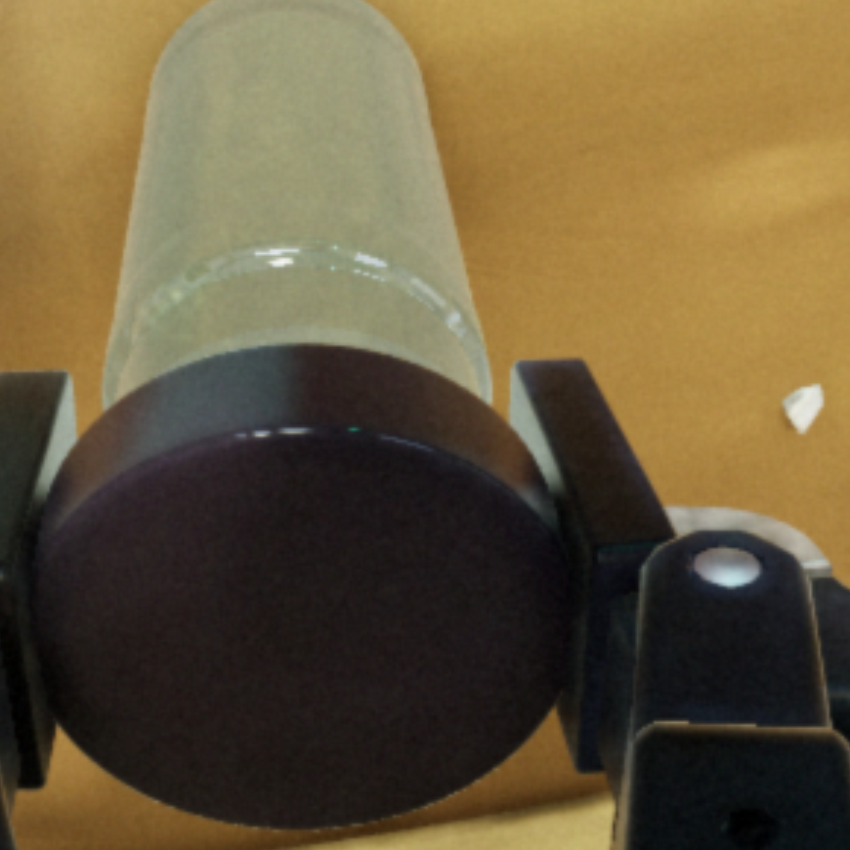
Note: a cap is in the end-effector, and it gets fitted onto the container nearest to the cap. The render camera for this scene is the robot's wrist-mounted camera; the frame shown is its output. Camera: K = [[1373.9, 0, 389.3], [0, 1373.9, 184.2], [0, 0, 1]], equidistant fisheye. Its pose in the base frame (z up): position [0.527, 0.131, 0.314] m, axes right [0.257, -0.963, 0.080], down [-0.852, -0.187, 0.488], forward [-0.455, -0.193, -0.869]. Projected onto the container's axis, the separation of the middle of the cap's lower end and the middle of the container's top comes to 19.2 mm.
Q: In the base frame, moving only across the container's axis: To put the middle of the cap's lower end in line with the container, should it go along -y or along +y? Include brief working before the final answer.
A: Move right ≈ 0.4 mm, along [0.25, -0.97, 0.00]
Move to the far side ≈ 8.0 mm, along [-0.97, -0.25, 0.00]
y: 0.4 × -0.97 + 8.0 × -0.25 = -2.4 mm
Final answer: -y

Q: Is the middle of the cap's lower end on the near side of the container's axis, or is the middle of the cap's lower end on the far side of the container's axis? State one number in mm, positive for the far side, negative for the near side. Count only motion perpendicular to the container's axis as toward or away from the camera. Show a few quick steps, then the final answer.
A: Leading end at (299, 562), container at (300, 483)
Gap along the axis ≈ 19.2 mm
Pushed straight on, it lands at (293, 421)
Its miss has a component of 62.0 px to the near side
Scale that way ≈ 7.75 px/mm
Offset = 62.0 / 7.75 = 8.0 mm
Final answer: -8.0

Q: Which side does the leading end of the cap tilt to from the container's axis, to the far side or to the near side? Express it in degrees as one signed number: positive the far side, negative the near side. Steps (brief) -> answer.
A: Leading end at (299, 562)
10 mm back along its center line: (302, 642)
If it were straight, that would be at (303, 650)
The difference has a component of 7.5 px to the near side
At about 8.22 px/mm, that's 7.5 / 8.22 = 0.9 mm
Its tail end leans asin(0.9 / 10) = 5° that way, so its leading end points to the far side
Final answer: +5

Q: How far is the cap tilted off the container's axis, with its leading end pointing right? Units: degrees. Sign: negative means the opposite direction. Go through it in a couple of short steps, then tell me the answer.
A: Leading end at (299, 562)
10 mm back along its center line: (302, 642)
If it were straight, that would be at (303, 650)
The difference has a component of 0.0 px left
At about 12.62 px/mm, that's 0.0 / 12.62 = 0.0 mm
Its tail end leans asin(0.0 / 10) = 0° that way
Final answer: 0

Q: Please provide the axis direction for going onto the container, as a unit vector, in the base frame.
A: [0.00, 0.00, -1.00]

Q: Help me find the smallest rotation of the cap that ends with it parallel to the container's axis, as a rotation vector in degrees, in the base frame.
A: [1, -5, 0]
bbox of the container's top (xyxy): [110, 328, 492, 612]
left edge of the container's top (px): (106, 488)
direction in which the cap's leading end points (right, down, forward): [-0.08, -0.41, 0.91]
